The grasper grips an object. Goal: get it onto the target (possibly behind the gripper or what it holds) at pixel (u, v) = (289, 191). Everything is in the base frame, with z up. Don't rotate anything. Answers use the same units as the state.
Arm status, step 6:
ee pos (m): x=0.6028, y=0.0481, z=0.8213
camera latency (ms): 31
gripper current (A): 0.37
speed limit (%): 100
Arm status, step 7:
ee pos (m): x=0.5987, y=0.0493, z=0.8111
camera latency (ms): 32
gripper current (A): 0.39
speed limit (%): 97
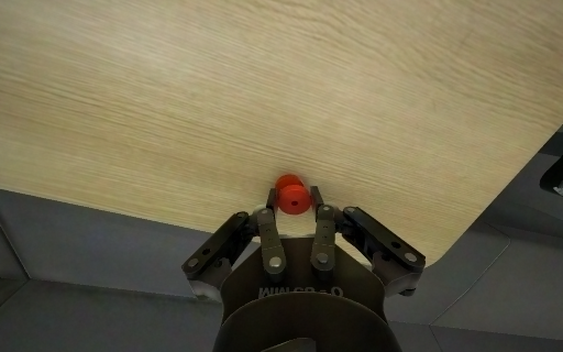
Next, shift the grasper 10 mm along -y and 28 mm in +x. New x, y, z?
x=0.6267, y=0.0393, z=0.8111
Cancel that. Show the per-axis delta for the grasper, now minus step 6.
x=-0.0041, y=0.0012, z=-0.0102
